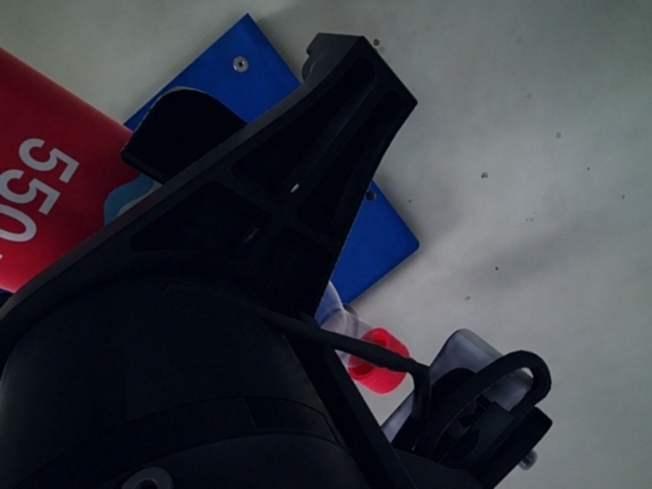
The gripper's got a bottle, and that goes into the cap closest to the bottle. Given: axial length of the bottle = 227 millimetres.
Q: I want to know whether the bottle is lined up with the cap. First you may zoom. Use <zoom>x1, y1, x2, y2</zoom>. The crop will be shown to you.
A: <zoom>320, 290, 430, 400</zoom>
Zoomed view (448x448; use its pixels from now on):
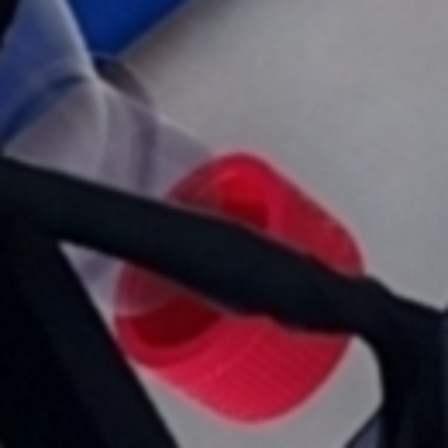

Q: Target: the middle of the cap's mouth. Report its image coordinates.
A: [195, 257]

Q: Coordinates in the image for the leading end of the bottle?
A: [146, 218]

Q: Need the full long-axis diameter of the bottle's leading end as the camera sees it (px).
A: 197

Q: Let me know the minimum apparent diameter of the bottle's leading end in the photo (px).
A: 137

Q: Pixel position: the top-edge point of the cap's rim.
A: [250, 174]

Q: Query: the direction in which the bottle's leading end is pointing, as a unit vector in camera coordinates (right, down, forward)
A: [0.69, 0.46, 0.56]

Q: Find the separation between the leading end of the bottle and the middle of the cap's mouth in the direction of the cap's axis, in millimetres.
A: 11

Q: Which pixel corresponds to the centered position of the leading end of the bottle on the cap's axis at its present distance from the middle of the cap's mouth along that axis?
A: [139, 216]

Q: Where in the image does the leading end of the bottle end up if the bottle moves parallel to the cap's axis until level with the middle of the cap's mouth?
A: [202, 259]

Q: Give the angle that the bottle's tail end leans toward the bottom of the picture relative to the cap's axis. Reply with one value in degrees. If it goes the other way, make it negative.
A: 7

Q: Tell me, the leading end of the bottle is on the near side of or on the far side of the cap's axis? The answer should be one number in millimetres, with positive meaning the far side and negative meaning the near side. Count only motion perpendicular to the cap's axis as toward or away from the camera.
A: -2

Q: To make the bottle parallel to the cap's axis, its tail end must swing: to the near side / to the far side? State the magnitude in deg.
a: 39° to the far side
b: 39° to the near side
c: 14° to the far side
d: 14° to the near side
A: c

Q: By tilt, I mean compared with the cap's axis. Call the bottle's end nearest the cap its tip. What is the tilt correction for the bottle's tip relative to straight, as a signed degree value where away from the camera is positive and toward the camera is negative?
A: -14°
